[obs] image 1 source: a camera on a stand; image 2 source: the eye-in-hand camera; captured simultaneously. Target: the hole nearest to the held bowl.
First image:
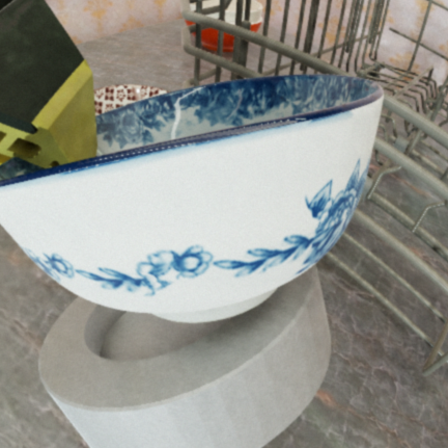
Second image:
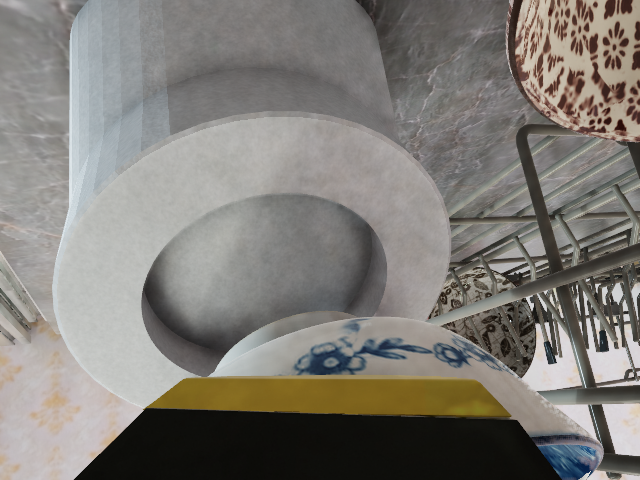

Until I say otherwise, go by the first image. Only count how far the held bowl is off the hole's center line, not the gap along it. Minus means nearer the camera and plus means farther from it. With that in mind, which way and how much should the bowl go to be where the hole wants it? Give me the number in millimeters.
+13 mm

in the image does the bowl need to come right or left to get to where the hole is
left

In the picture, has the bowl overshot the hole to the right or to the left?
It has overshot to the right.

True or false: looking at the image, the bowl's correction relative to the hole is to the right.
False

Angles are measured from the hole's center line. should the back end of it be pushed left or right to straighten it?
left

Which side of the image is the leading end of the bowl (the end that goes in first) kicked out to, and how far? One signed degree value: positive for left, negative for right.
8°

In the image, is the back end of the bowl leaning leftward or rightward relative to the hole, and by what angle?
Rightward, 8°

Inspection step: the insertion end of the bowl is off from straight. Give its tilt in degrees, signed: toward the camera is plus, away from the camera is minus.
-4°

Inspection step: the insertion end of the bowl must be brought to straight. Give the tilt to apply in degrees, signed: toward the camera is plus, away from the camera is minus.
4°

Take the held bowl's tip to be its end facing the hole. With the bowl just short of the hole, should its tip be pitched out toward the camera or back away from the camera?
Out toward the camera
